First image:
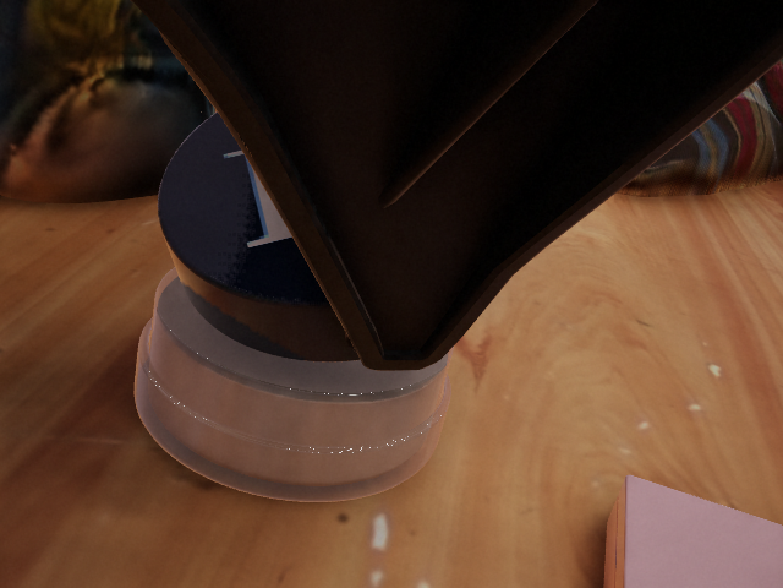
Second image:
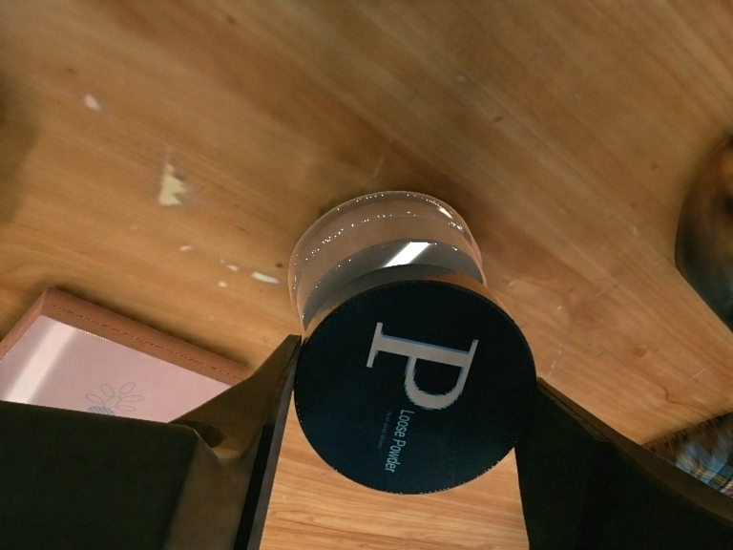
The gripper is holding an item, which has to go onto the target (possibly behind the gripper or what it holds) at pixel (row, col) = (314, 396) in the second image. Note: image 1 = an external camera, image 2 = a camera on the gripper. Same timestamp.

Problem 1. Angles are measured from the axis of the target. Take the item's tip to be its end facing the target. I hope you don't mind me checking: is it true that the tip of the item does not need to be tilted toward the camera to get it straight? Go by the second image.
No
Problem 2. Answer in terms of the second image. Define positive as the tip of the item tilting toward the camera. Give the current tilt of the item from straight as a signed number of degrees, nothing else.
-27
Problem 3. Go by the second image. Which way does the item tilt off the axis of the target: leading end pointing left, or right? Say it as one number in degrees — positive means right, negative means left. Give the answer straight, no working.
3
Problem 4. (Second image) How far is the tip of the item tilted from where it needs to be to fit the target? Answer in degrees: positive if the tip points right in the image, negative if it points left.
+3°
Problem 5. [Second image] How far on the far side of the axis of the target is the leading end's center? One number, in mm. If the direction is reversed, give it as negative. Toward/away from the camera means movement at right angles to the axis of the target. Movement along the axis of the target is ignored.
5.2
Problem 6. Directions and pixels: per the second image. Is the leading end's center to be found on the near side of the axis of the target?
No
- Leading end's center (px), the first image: (348, 227)
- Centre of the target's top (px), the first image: (309, 310)
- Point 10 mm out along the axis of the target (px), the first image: (318, 263)
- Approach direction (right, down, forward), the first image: [-0.21, 0.88, 0.42]
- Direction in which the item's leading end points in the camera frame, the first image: [0.09, 0.68, 0.73]
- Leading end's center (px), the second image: (410, 370)
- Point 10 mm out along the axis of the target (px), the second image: (404, 340)
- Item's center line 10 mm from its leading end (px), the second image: (414, 388)
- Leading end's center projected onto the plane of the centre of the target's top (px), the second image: (397, 325)
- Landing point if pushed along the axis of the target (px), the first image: (331, 307)
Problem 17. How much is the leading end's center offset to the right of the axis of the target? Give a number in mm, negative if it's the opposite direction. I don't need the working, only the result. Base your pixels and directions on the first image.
4.2
